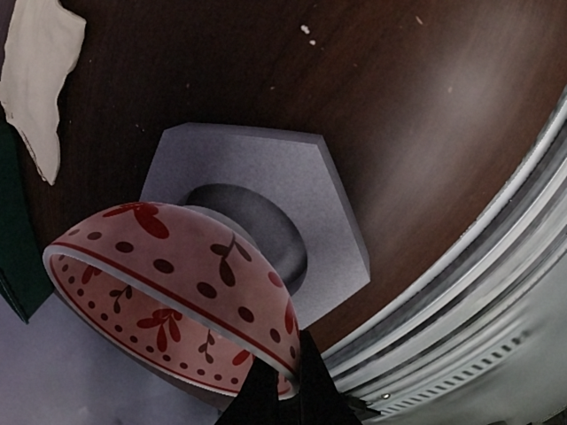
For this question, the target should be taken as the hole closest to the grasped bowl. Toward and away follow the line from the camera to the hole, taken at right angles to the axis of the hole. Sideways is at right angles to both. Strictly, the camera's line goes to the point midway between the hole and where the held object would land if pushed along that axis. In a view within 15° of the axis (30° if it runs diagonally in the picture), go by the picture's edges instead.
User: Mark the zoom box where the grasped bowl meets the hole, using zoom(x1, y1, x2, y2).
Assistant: zoom(100, 130, 390, 420)
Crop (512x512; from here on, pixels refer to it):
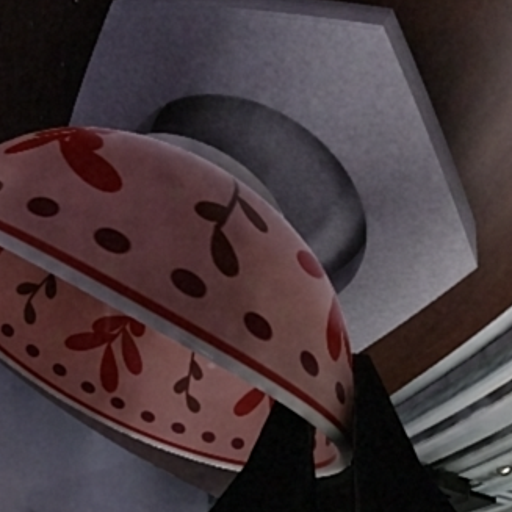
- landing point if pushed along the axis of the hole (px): (204, 197)
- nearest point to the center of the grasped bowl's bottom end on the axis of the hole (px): (224, 234)
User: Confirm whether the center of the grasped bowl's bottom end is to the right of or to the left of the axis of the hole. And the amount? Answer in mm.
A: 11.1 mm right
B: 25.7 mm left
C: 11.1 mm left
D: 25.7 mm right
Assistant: C
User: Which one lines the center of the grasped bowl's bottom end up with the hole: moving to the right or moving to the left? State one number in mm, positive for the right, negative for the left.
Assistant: 11.1
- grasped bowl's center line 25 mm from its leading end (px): (155, 280)
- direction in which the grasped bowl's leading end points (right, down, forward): [0.22, -0.62, 0.75]
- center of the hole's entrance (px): (234, 219)
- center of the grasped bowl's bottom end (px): (193, 211)
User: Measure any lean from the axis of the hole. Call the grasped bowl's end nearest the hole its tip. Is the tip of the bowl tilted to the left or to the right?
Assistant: The tip is tilted to the left.
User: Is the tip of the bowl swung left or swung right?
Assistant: It's swung left.
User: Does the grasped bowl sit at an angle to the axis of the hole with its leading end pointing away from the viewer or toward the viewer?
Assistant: toward
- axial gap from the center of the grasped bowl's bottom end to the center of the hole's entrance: 7.5 mm
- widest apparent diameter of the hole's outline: 263 px
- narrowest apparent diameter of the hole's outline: 193 px
